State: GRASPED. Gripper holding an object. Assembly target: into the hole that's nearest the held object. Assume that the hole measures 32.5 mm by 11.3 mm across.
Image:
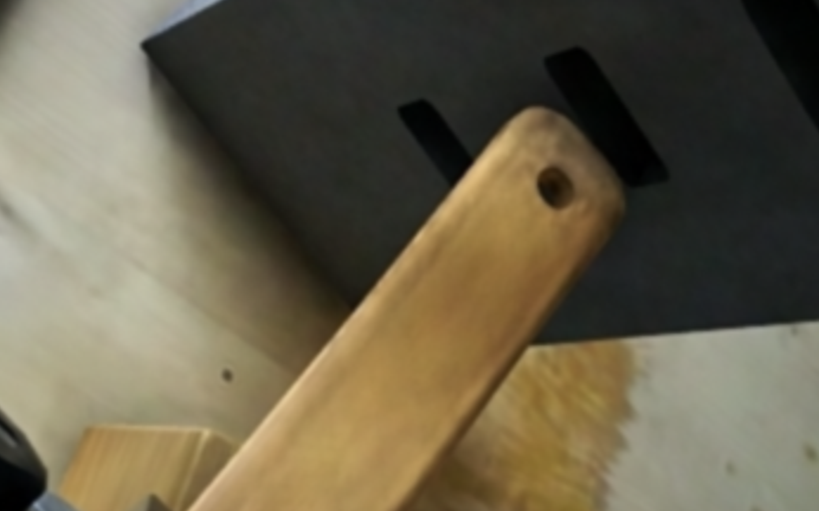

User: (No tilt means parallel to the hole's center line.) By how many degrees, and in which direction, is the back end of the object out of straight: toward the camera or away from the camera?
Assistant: 7°, toward the camera

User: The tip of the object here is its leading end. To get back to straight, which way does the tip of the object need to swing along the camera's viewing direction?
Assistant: Toward the camera

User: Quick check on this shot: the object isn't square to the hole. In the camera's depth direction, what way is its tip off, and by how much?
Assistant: Away from the camera, 7°

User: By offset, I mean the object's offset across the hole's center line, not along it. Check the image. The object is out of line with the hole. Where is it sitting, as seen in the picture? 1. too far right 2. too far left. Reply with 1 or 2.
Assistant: 2

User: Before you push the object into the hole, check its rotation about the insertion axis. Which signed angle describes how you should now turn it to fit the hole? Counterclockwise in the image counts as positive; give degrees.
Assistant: -15°
